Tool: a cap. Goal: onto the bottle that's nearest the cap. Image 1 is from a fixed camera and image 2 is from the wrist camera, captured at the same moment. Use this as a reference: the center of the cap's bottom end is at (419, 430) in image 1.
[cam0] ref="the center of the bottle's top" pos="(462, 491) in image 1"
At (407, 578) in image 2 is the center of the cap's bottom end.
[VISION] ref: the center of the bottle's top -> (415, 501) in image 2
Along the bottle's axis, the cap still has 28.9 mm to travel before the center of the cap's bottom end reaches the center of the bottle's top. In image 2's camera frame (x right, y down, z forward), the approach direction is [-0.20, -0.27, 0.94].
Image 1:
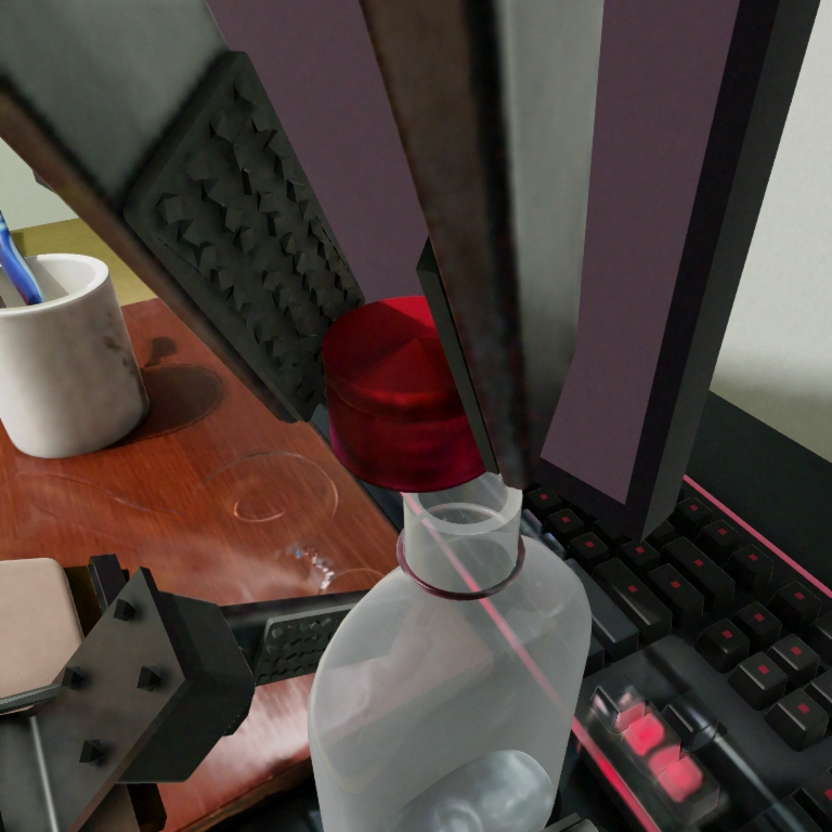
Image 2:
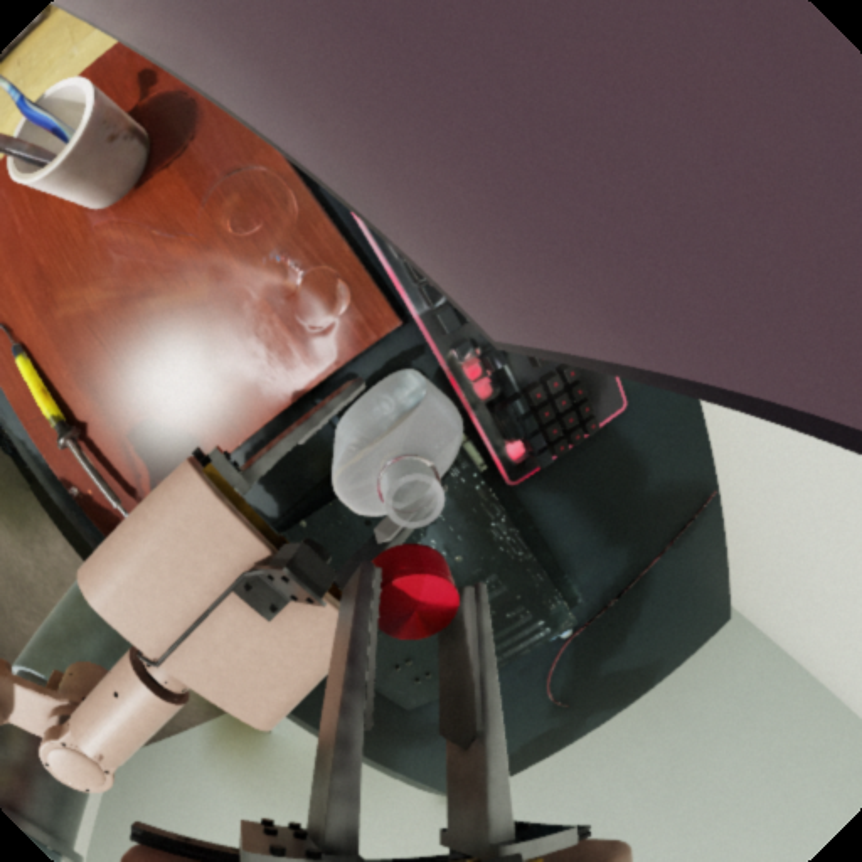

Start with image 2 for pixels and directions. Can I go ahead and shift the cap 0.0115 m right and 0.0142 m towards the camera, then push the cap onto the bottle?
Yes. It's already straight, so go ahead.
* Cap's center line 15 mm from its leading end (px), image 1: (417, 353)
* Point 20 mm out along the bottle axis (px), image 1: (465, 415)
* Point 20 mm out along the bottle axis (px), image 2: (424, 525)
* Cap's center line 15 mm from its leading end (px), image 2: (414, 604)
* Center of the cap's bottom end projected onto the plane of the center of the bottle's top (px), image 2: (397, 537)
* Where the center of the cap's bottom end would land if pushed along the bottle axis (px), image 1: (421, 549)
